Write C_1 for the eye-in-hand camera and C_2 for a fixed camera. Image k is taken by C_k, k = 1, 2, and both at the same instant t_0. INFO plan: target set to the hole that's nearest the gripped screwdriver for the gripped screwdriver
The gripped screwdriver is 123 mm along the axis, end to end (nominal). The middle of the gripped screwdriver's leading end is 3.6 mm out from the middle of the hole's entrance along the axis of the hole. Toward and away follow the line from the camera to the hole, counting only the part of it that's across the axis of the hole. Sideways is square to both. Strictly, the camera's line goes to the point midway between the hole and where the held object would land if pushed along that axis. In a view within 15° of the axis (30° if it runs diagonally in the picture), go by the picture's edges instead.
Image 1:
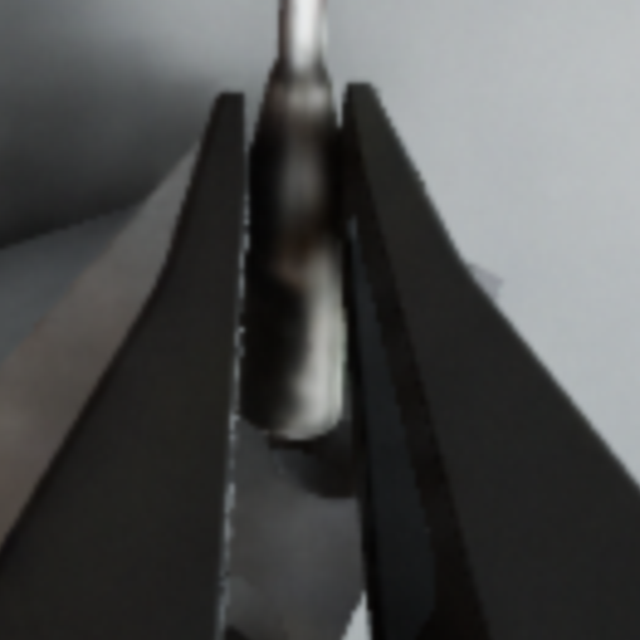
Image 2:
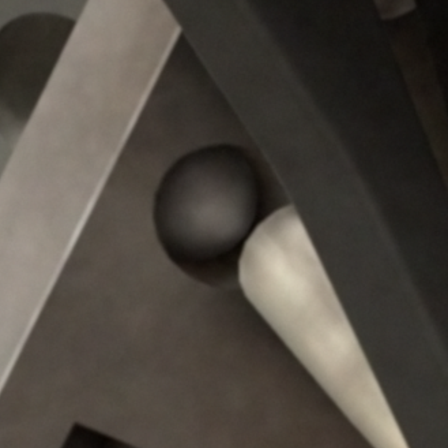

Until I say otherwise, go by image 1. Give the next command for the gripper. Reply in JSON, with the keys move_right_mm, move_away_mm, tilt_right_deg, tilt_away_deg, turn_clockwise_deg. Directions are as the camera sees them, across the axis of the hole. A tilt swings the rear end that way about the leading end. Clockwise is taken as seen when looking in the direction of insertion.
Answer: {"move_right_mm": 6.6, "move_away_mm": -0.7, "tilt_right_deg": 17, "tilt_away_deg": -17, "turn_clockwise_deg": 0}
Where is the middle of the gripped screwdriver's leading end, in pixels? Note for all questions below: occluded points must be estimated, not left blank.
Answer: (284, 410)
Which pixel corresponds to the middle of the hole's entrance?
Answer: (321, 450)
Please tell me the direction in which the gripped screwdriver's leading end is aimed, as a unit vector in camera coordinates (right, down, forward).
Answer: [-0.05, 0.96, 0.29]
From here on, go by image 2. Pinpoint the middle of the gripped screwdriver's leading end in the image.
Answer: (301, 255)
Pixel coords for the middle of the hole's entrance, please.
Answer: (228, 217)
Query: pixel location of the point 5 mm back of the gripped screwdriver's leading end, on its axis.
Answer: (329, 286)
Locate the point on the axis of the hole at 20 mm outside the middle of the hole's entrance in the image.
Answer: (321, 272)
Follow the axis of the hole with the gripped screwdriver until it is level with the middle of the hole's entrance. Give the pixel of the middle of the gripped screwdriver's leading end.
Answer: (285, 245)
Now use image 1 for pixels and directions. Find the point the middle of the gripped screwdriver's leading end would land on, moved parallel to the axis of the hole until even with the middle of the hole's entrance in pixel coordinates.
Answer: (278, 425)
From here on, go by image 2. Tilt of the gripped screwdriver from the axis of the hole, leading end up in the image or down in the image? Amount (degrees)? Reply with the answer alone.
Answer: up, 13°
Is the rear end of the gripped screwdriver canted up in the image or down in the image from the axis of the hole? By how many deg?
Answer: down, 13°
